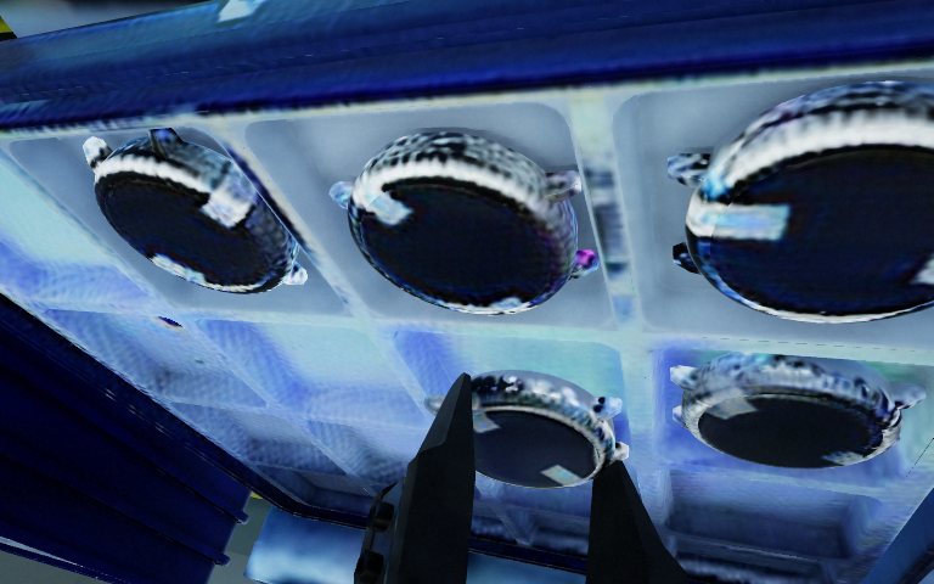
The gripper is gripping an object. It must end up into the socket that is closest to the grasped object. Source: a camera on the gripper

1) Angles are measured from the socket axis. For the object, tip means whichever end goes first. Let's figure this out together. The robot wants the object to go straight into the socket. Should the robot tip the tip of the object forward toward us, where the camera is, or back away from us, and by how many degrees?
Forward toward us, 8 degrees.
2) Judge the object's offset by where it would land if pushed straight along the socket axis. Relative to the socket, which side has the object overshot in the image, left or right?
Right
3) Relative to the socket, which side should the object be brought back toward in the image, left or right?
Left
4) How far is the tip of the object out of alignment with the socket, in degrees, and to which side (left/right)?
3 degrees, left
